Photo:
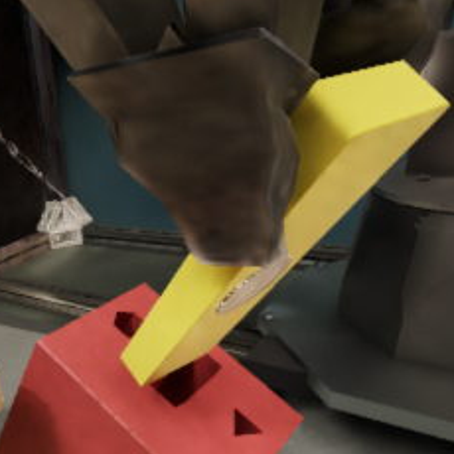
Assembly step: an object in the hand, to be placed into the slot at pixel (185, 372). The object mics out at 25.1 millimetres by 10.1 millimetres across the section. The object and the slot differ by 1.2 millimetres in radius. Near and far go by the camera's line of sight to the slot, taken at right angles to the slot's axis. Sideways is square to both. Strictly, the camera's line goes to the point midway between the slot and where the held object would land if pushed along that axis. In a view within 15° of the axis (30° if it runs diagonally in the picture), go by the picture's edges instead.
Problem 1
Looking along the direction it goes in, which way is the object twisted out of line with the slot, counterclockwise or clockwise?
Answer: It's twisted 10° clockwise out of line.
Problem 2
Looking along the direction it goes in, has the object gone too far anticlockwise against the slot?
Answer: No
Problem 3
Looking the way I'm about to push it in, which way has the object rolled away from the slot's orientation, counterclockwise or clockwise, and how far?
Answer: Clockwise, 10°.
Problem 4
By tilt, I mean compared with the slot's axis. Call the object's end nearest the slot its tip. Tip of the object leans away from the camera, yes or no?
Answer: Yes
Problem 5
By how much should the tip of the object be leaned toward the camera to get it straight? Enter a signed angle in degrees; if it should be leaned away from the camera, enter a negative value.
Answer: 13°
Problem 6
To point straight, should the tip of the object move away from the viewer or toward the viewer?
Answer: toward
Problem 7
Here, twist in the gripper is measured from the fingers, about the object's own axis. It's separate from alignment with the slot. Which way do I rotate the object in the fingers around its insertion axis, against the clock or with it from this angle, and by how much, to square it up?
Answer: Against the clock, 11°
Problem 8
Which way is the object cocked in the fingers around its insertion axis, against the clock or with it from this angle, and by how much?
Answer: With the clock, 11°
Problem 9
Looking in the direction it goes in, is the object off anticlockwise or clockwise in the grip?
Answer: clockwise
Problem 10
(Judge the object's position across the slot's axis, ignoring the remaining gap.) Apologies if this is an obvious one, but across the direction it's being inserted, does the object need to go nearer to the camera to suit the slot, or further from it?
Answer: further
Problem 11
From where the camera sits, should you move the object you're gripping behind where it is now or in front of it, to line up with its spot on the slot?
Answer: Behind
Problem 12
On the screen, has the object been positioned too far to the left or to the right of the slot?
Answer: It has been positioned too far to the left.
